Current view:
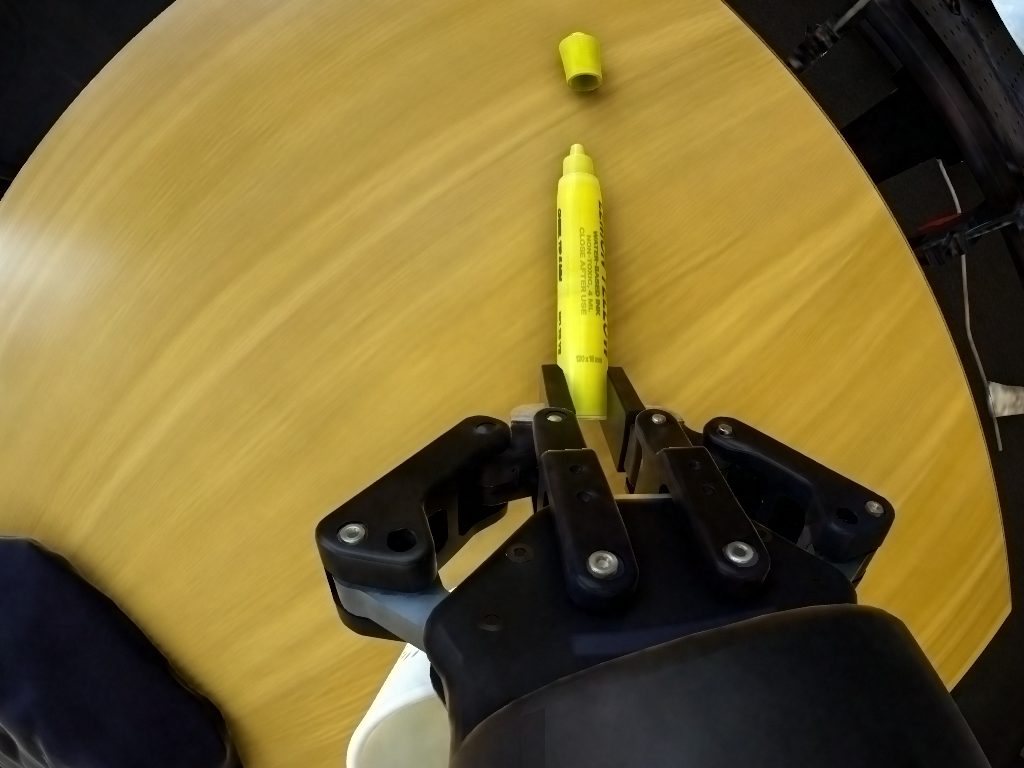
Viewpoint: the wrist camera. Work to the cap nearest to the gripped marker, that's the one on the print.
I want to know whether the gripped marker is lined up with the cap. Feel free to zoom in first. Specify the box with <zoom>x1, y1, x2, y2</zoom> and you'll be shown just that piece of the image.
<zoom>420, 40, 650, 270</zoom>
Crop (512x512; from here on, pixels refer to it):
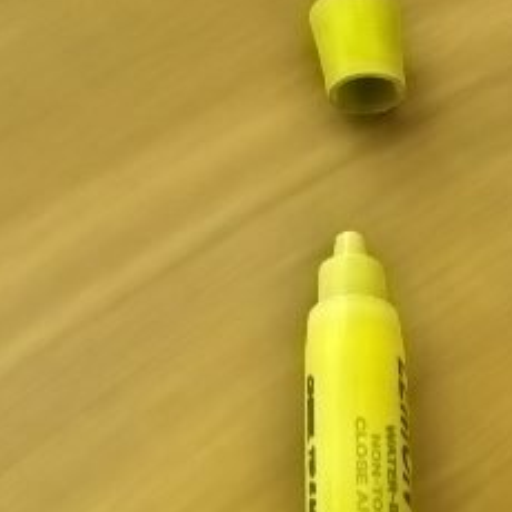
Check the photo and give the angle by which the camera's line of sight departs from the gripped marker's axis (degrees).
55
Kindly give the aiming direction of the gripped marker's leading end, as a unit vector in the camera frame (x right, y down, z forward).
[0.02, -1.00, 0.10]
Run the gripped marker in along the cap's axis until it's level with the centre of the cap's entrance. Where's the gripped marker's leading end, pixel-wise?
(330, 86)
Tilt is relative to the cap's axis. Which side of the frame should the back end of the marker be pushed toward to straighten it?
Right
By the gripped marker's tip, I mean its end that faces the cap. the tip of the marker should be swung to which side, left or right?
left
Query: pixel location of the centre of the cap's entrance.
(367, 94)
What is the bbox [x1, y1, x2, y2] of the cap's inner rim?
[335, 76, 399, 110]
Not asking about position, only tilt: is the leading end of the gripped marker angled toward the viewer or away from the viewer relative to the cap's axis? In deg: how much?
8° away
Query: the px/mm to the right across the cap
5.0
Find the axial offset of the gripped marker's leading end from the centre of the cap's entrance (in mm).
34.1
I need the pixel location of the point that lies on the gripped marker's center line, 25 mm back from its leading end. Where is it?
(354, 344)
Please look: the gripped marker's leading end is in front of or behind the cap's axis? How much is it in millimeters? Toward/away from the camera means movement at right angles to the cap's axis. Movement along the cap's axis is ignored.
4.4 mm in front
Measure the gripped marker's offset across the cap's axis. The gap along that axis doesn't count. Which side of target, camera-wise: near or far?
Near.
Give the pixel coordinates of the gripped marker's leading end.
(349, 230)
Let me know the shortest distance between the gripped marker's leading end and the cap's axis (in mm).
8.2
